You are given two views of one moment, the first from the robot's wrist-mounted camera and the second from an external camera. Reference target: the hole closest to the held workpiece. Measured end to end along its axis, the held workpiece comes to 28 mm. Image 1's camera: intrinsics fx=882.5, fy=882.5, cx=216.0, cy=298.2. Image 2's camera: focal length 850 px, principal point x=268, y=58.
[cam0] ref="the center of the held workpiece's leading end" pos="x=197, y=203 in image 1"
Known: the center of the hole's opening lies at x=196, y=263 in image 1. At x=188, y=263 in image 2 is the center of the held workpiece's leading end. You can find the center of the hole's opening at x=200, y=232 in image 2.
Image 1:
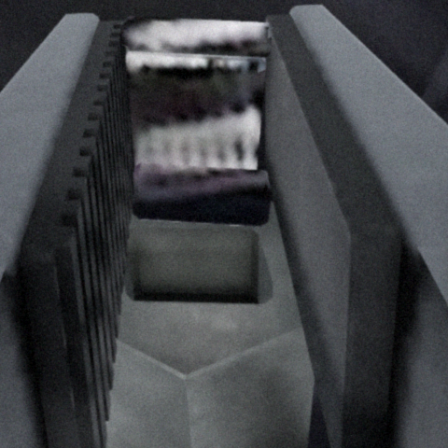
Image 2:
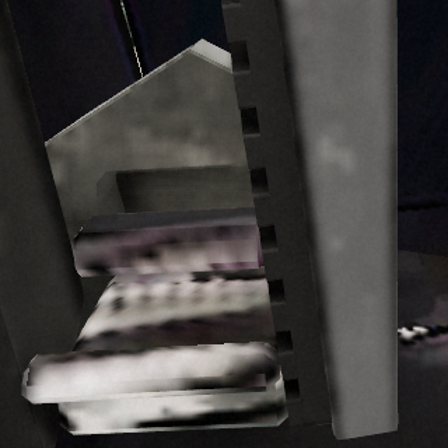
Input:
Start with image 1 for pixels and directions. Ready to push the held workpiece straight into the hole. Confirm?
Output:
Not yet. Tilt the held workpiece's rear end 4° left and 2° toward the camera, pivoting on its leading end. Then guide it straight in.
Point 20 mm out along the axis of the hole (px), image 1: x=190, y=159
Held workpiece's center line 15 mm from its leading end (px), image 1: x=199, y=111
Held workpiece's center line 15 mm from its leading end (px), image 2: x=168, y=325
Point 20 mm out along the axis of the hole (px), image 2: x=191, y=289
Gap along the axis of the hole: 12 mm
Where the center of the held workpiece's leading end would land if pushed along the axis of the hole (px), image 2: x=194, y=231
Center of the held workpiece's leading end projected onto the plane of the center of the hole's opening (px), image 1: x=200, y=264
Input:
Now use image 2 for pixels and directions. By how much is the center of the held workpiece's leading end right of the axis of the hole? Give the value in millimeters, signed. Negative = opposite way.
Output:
-1
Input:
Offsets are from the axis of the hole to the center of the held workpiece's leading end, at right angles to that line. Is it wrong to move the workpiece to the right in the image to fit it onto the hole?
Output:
No
